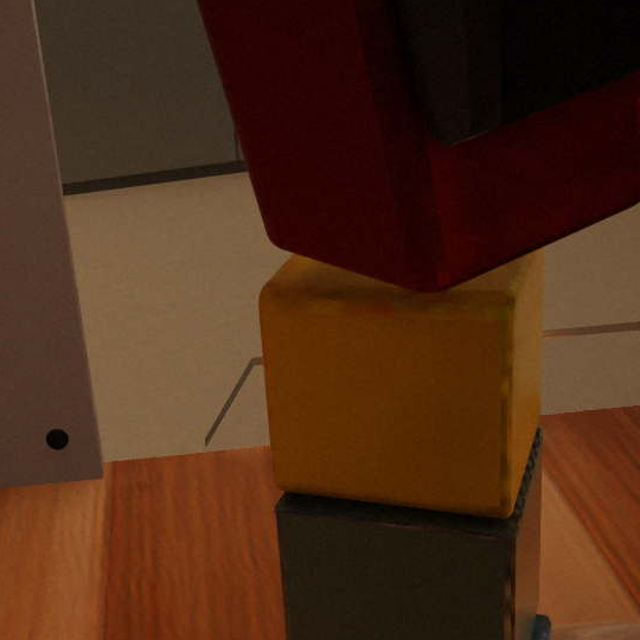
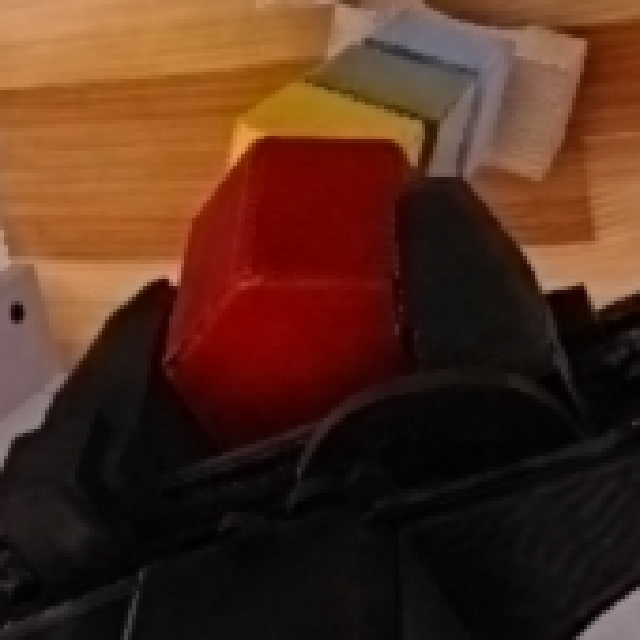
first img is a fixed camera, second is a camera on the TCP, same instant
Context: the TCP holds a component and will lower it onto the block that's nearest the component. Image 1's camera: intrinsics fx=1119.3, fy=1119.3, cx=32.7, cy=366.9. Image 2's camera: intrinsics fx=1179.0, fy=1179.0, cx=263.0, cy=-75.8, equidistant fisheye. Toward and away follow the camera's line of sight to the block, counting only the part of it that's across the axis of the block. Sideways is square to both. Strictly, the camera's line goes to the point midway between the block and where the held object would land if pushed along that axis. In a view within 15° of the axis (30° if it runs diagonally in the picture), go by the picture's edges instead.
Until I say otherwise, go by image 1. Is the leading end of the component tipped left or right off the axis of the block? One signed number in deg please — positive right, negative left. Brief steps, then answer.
Leading end at (446, 166)
10 mm back along its center line: (434, 89)
If it were straight, that would be at (445, 74)
The difference has a component of 12.0 px left
At about 10.16 px/mm, that's 12.0 / 10.16 = 1.2 mm
Its rear end leans asin(1.2 / 10) = 7° that way, so its leading end points right
Answer: 7
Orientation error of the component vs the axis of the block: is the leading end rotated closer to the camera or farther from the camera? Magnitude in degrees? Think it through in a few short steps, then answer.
If it were straight, the component would be seen about 75° from end-on
It's seen about 54° from end-on
Its rear end leans 75 - 54 = 21° closer to the camera, so its leading end points farther from the camera
Answer: 21° farther
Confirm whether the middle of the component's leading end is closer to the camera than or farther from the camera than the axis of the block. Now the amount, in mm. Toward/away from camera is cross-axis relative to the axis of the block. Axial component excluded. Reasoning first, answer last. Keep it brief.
Image 1: leading end at (446, 166), block at (403, 252)
Image 2: leading end at (322, 236), block at (287, 220)
Let g be the gap along the axis, d the offset away from image 1's camera, and s the offset to the right in image 1
s ≈ 5.0 mm
In image 1 it looks 9.2 mm out along the axis: 0.94 g + 0.33 d - 0.01 s = 9.2
In image 2 it looks 5.8 mm across the axis (down is positive): -0.75 d - 0.66 s = 5.8
Solving: g = 14.1 mm, d = -12.1 mm
Answer: 12.1 mm closer
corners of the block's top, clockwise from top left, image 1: (319, 217), (546, 217), (513, 297), (254, 289)
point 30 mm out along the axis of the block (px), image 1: (396, 5)
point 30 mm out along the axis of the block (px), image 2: (211, 290)
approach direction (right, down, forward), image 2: [0.41, -0.15, 0.90]
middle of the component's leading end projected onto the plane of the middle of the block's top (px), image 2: (352, 205)
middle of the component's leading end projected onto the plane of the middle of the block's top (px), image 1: (448, 285)
